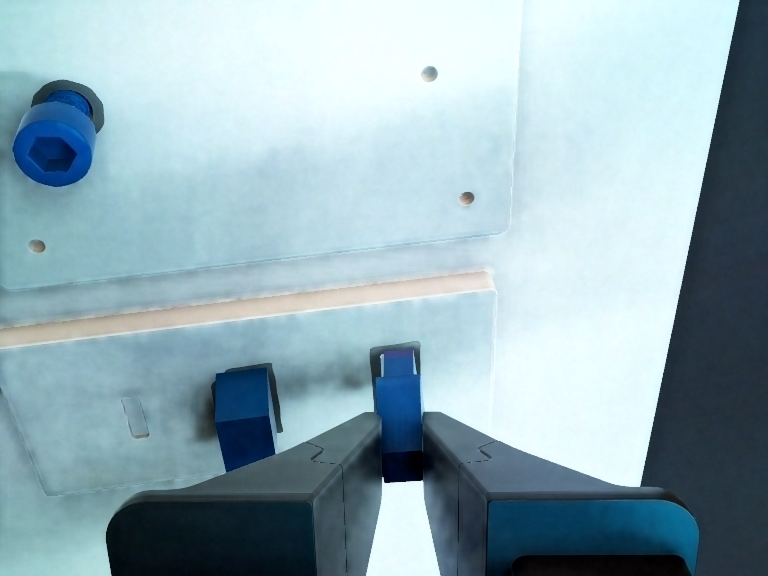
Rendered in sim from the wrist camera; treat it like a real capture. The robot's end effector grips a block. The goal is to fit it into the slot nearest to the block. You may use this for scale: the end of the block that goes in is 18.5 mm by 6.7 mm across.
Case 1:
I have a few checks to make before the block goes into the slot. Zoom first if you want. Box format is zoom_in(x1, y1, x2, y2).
zoom_in(260, 210, 550, 500)
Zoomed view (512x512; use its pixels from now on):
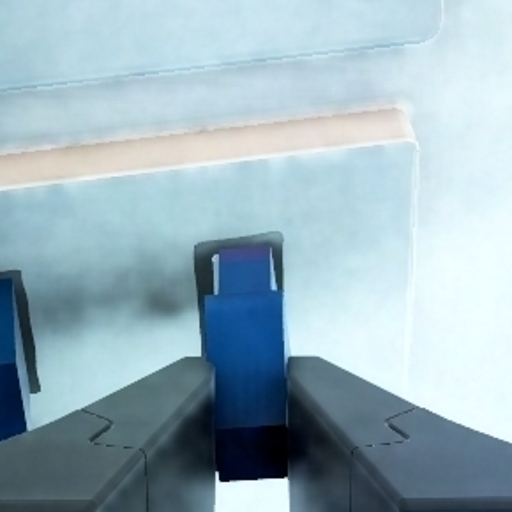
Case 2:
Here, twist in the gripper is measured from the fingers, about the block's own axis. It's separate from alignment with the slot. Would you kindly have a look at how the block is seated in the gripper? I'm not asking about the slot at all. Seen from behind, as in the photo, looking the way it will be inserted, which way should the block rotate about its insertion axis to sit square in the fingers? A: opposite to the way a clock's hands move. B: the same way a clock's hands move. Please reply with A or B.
B
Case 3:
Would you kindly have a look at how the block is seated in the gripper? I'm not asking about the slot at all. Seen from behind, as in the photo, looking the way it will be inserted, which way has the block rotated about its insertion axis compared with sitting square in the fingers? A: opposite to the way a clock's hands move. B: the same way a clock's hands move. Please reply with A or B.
A
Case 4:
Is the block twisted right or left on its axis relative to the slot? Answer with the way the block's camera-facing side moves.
Left
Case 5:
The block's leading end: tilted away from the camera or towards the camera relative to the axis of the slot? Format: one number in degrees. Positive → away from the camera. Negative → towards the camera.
0
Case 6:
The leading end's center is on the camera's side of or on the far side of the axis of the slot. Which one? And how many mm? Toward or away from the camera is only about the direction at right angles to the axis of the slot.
Camera's side, 10.0 mm
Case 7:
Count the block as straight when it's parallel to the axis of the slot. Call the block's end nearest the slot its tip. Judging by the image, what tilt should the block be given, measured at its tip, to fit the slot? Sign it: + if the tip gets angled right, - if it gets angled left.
-9°
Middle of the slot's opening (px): (241, 303)
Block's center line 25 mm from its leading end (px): (252, 447)
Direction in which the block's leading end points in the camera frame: [0.02, -0.63, 0.78]
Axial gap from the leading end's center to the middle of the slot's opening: 10.2 mm
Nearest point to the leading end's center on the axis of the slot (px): (252, 354)
